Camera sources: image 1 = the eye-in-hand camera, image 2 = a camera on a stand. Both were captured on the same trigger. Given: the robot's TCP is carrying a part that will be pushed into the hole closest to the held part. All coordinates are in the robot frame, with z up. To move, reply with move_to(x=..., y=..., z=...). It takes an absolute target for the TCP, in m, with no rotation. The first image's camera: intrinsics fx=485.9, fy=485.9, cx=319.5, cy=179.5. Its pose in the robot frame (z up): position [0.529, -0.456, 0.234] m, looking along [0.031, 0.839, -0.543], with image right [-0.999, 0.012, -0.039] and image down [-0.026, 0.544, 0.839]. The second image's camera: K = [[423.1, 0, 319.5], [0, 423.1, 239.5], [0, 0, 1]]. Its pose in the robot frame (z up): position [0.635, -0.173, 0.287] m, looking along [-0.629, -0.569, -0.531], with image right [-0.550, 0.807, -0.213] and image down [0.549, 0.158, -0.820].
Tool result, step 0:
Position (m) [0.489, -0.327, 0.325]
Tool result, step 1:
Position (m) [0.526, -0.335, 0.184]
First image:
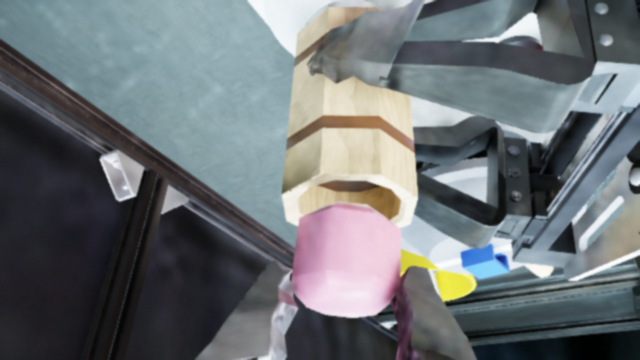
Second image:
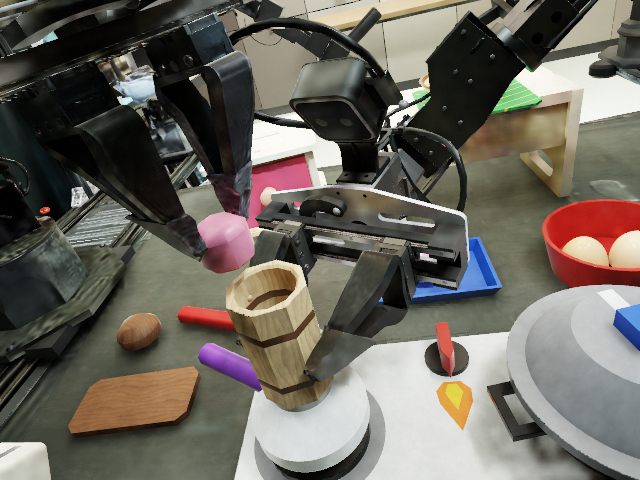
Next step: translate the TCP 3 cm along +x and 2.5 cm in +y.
move_to(x=0.556, y=-0.310, z=0.184)
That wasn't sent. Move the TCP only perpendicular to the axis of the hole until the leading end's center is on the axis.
move_to(x=0.526, y=-0.317, z=0.184)
